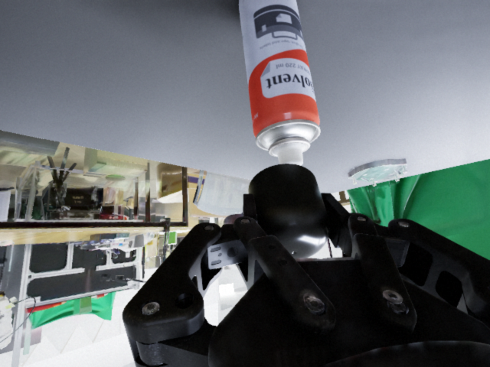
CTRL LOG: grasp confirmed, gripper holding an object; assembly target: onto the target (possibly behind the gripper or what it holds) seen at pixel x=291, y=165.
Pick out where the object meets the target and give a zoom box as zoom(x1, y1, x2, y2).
zoom(210, 140, 330, 260)
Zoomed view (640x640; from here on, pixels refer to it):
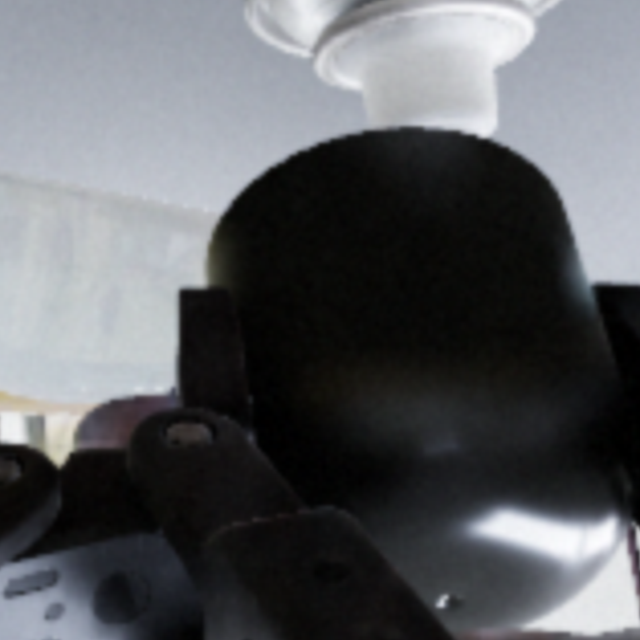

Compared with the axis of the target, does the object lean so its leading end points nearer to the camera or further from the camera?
Further

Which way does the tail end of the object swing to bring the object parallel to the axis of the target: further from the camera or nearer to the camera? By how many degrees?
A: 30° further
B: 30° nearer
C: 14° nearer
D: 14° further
A

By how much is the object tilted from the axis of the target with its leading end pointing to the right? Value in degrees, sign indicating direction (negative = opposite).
-3

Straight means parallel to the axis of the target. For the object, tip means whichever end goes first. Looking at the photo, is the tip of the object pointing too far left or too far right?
It's pointing too far left.

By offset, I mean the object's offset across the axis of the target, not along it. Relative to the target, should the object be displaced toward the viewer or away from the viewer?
Toward the viewer

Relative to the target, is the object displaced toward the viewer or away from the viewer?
Away from the viewer

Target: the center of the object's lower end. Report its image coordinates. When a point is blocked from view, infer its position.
[385, 263]

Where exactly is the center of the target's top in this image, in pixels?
[435, 137]

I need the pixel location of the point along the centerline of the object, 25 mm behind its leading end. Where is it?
[411, 403]

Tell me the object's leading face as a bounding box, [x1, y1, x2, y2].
[204, 125, 568, 374]

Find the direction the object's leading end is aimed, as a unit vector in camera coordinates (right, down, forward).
[-0.03, -0.71, 0.70]

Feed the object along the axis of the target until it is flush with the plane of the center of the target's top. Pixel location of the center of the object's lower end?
[369, 153]
